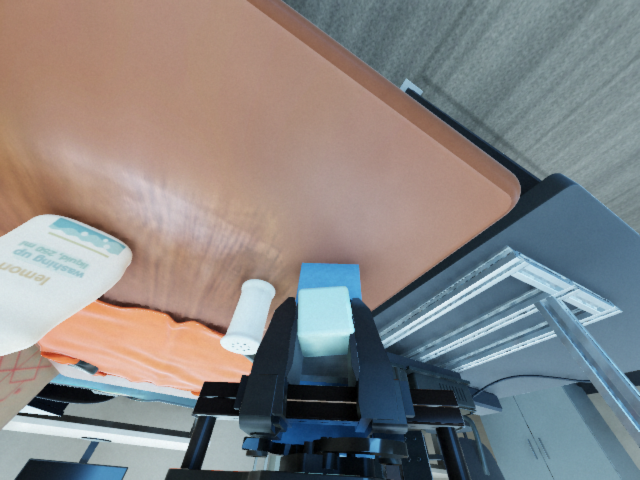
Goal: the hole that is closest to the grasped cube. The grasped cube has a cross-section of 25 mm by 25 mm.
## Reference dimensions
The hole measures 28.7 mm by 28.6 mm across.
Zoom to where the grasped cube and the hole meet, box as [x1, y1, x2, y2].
[280, 280, 390, 390]
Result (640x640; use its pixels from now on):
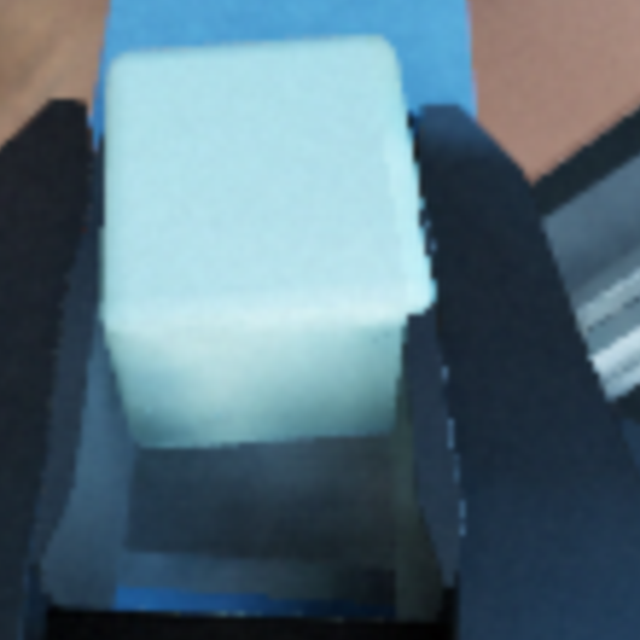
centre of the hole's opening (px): (274, 388)
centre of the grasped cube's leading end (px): (266, 304)
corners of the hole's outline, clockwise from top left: (141, 238), (422, 252), (436, 571), (102, 549)
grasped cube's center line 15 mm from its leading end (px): (262, 224)
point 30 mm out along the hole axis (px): (271, 227)
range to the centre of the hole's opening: 13.5 cm
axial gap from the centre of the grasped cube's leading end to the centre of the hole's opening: 7.7 mm
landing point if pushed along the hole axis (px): (267, 341)

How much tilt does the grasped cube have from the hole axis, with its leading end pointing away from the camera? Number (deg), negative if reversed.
1.1

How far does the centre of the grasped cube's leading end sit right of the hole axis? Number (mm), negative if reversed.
-0.6

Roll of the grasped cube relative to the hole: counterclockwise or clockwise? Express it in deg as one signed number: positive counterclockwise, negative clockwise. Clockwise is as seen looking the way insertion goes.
6.8

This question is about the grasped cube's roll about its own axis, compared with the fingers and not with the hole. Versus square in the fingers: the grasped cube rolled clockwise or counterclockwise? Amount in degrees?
5.4° counterclockwise

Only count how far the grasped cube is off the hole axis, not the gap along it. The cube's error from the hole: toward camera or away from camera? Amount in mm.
Away from camera, 4.5 mm.

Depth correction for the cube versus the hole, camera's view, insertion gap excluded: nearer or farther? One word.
nearer
